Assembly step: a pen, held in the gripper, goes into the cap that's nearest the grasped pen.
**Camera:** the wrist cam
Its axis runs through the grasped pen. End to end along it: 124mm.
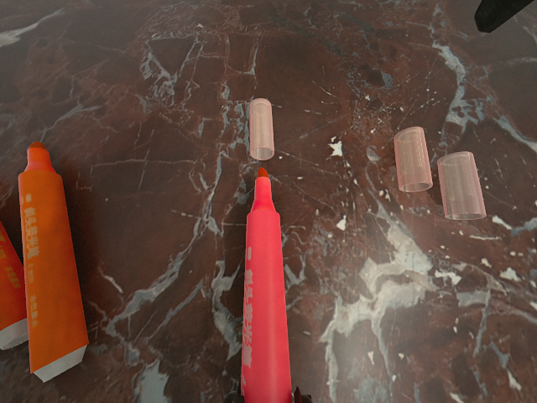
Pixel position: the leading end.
(262, 169)
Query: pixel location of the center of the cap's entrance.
(262, 153)
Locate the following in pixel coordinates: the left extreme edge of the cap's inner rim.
(252, 154)
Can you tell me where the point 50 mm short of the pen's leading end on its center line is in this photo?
(264, 273)
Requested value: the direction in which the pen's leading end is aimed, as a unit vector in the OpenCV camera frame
[-0.03, -0.88, 0.46]
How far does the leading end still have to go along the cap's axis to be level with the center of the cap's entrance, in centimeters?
1.50 cm
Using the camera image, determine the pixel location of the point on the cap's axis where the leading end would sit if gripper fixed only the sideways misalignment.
(263, 176)
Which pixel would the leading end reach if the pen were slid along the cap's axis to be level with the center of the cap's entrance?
(261, 145)
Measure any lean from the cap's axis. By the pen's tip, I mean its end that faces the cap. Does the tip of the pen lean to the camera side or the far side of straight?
It leans to the far side, by 10.2°.
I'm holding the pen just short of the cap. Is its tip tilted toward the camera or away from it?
Away from the camera.
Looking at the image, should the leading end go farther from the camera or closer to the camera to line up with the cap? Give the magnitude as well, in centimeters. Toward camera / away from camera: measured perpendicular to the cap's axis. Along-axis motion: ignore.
Farther, 0.81 cm
